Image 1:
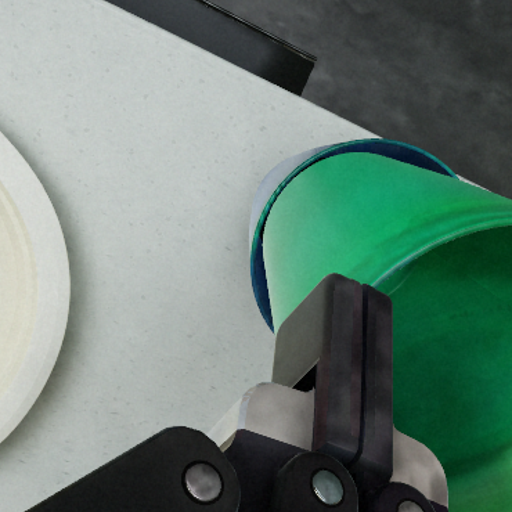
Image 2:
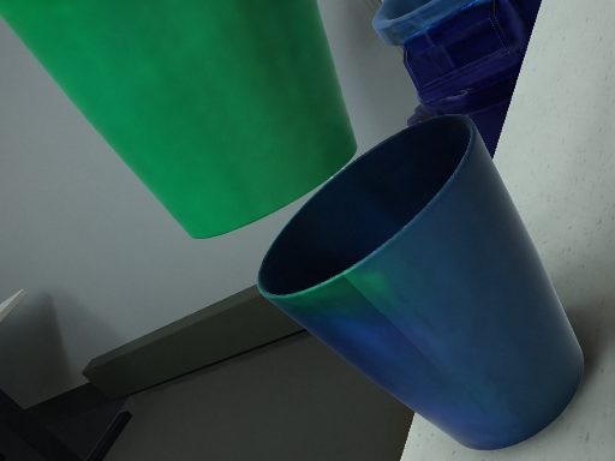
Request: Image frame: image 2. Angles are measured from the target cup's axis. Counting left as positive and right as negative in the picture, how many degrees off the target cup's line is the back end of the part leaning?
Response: -12.0°
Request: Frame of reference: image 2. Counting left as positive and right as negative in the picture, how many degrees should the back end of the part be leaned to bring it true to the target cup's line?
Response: 12.0°
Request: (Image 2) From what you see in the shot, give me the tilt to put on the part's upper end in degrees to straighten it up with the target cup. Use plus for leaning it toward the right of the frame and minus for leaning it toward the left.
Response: -12.0°
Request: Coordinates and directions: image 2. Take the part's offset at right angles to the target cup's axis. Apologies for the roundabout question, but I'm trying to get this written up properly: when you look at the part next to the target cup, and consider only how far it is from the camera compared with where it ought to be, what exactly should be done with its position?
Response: Move it farther from the camera
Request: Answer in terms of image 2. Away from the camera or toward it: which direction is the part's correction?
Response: Away from the camera.
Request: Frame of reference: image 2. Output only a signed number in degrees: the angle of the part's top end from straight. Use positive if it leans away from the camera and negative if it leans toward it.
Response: 1.8
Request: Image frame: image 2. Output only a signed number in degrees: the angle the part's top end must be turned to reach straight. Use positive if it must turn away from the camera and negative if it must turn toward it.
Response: -1.8
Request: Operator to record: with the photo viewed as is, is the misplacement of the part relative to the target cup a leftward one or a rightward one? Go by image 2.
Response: Leftward
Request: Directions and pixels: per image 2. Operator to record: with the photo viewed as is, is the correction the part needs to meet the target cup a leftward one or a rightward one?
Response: Rightward
